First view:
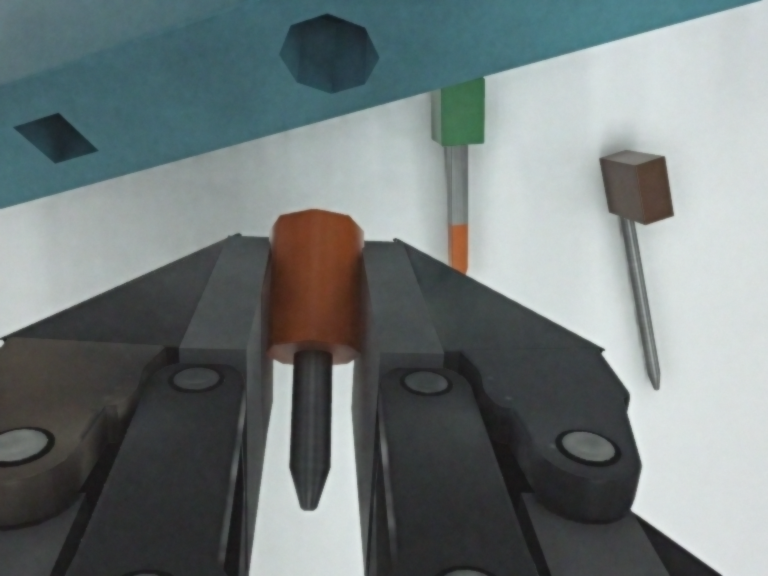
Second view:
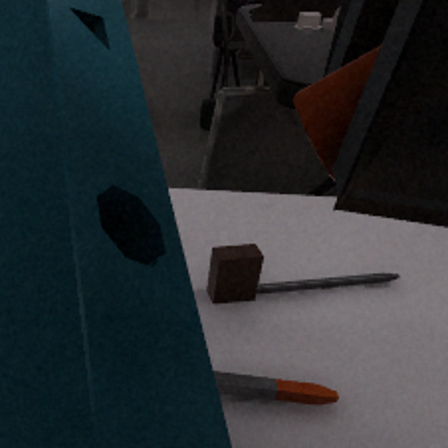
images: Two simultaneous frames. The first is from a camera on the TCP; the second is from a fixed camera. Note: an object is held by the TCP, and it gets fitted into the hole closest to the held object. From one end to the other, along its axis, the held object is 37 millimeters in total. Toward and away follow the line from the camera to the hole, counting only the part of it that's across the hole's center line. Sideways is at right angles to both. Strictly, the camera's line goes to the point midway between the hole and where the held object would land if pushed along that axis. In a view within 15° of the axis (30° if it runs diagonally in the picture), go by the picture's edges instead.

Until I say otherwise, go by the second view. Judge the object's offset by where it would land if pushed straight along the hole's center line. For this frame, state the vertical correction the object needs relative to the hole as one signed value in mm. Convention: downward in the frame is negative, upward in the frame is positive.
+4.9 mm
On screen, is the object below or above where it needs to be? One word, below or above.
below
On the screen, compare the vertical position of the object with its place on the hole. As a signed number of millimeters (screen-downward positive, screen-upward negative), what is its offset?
+4.9 mm
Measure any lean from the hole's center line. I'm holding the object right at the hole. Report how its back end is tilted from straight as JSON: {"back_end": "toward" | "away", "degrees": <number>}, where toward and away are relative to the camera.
{"back_end": "away", "degrees": 6.1}
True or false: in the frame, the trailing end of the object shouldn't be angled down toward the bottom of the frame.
True
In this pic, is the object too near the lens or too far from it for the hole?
Too far
